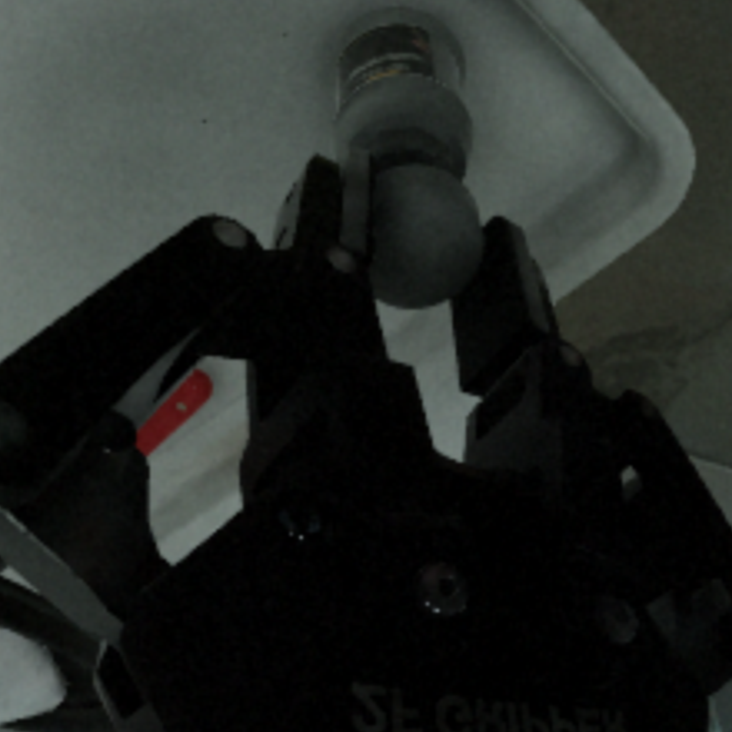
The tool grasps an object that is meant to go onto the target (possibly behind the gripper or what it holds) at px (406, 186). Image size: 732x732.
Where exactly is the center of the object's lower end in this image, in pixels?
(410, 231)
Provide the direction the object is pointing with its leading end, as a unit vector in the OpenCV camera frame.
[-0.19, -0.40, 0.90]
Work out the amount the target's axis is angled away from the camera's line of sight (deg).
33 degrees
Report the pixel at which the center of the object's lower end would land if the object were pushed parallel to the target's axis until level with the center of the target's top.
(406, 180)
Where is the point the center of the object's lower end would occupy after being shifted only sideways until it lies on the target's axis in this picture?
(410, 237)
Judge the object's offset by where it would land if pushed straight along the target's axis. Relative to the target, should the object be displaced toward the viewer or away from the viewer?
Away from the viewer
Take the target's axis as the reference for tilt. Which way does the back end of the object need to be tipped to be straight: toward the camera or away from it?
The back end needs to be tipped away from the camera.
